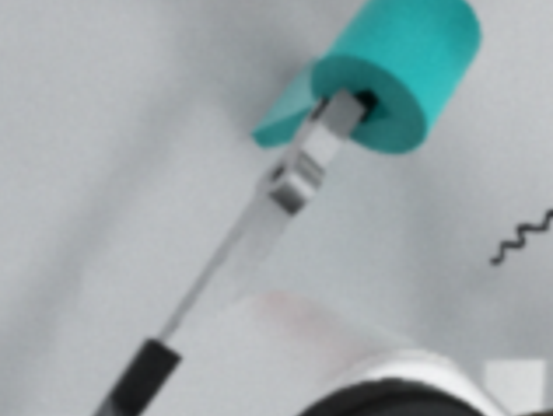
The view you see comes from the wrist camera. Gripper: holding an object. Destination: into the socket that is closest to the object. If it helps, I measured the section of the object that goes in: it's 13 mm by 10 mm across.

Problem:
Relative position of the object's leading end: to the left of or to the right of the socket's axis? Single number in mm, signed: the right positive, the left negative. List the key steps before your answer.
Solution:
Leading end at (343, 102), socket at (366, 107)
Gap along the axis ≈ 2.1 mm
Pushed straight in, it lands at (346, 98)
Its miss has a component of 21.1 px to the left
Scale that way ≈ 3.3 px/mm
Offset = 21.1 / 3.3 = 6.4 mm
Answer: -6.4

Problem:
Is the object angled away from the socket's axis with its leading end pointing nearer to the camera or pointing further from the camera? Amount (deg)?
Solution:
nearer, 6°

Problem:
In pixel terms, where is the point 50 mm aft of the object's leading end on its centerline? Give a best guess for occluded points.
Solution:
(257, 228)

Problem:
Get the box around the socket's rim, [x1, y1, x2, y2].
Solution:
[340, 88, 392, 124]

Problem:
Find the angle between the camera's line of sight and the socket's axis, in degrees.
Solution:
53°

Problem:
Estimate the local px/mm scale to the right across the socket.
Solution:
3.3

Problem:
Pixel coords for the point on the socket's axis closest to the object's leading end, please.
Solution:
(363, 111)
